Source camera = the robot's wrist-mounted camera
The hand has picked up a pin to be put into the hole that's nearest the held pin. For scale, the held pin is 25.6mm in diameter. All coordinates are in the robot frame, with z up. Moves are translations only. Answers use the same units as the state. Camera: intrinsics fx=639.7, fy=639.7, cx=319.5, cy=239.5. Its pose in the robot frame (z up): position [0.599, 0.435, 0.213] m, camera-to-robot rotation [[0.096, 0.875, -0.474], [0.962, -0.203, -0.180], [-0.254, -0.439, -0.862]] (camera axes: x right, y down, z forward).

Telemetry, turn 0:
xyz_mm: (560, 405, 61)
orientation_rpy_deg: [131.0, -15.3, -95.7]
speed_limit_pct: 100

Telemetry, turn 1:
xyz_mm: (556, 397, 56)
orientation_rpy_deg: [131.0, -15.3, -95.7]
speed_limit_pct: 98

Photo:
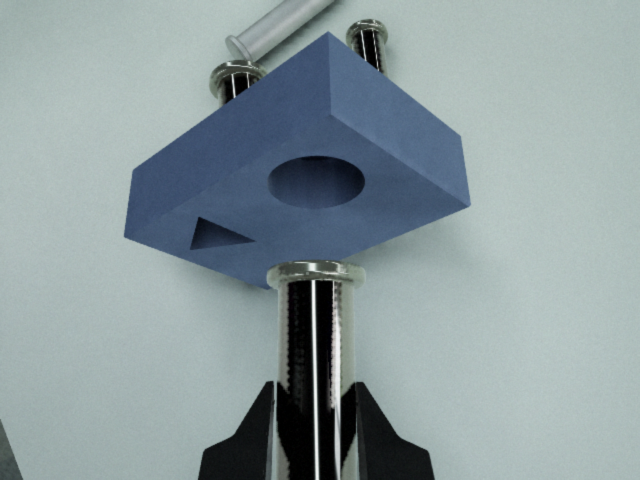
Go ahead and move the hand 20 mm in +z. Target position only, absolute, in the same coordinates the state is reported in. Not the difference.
(556, 397, 76)
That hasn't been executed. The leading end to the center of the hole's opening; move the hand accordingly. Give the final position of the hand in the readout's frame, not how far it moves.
(531, 400, 58)
